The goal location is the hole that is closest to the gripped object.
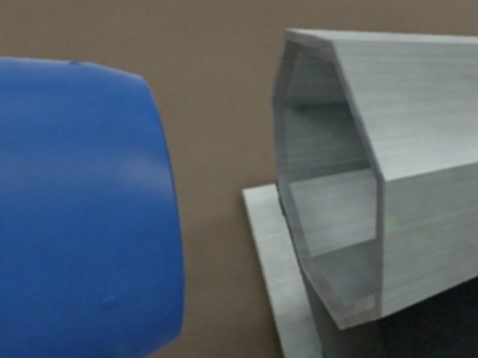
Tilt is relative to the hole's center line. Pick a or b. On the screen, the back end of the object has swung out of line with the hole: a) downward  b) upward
b
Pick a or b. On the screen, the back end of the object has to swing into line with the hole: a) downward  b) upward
a
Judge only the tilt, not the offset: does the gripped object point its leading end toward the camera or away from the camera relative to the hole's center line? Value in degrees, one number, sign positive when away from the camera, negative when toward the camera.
+8
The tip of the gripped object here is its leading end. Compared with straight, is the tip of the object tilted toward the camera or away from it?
The tip is tilted 8° away from the camera.
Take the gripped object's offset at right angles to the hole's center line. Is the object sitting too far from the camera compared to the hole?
Yes
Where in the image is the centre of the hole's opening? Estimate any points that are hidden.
[313, 183]
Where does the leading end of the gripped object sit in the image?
[154, 208]
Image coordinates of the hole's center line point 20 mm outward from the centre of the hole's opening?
[200, 204]
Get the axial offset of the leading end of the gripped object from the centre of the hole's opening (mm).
26.6 mm
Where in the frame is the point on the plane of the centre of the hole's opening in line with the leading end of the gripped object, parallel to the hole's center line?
[305, 180]
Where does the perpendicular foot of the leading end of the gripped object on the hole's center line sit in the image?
[154, 213]
